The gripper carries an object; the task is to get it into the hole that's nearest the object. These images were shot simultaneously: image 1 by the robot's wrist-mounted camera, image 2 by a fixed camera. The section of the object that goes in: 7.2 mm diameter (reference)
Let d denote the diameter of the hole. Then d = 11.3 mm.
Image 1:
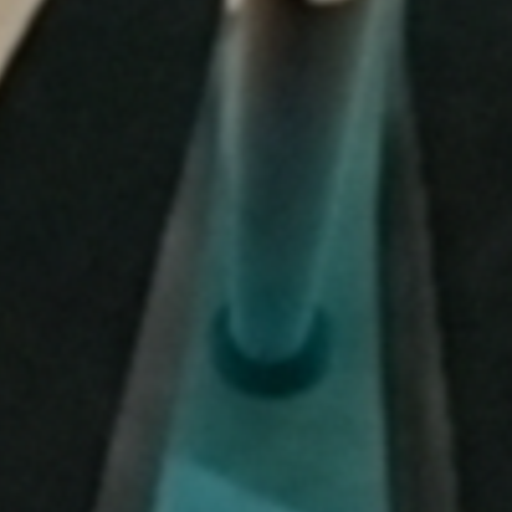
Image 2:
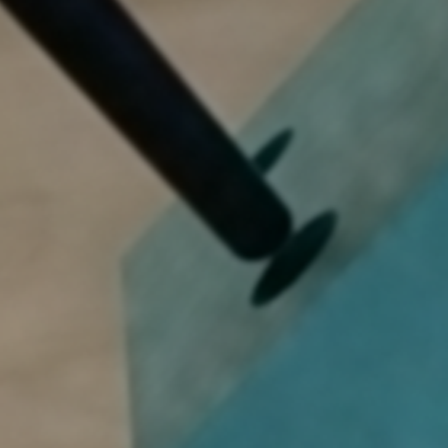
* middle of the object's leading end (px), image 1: (268, 328)
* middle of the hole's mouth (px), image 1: (272, 343)
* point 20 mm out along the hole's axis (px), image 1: (283, 196)
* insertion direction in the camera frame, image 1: [-0.09, 0.59, 0.80]
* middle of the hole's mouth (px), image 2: (293, 258)
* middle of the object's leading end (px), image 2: (270, 242)
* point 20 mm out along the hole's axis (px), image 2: (115, 105)
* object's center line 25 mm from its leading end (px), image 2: (91, 38)
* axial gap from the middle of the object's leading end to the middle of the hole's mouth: 2.6 mm
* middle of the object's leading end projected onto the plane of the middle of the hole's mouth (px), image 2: (292, 261)
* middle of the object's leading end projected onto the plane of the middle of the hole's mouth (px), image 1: (267, 346)
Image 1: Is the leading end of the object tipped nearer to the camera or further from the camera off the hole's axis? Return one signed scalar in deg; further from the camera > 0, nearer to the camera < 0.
21
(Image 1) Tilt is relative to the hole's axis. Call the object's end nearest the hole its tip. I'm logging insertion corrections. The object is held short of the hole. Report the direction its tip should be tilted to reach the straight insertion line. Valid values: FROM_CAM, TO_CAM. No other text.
TO_CAM
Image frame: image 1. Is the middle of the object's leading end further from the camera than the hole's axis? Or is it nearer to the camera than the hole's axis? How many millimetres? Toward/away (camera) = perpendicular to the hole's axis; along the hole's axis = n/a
nearer, 0.3 mm
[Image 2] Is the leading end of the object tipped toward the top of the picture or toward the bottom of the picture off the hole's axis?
down
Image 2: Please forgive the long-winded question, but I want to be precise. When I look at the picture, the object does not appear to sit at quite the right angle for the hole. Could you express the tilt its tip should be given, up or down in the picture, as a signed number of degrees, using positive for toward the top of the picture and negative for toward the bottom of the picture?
+7°
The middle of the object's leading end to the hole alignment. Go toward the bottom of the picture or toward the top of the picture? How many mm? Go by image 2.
up, 0.3 mm
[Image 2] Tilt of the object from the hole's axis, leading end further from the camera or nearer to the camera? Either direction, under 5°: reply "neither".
further
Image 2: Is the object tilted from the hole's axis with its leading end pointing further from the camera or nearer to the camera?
further
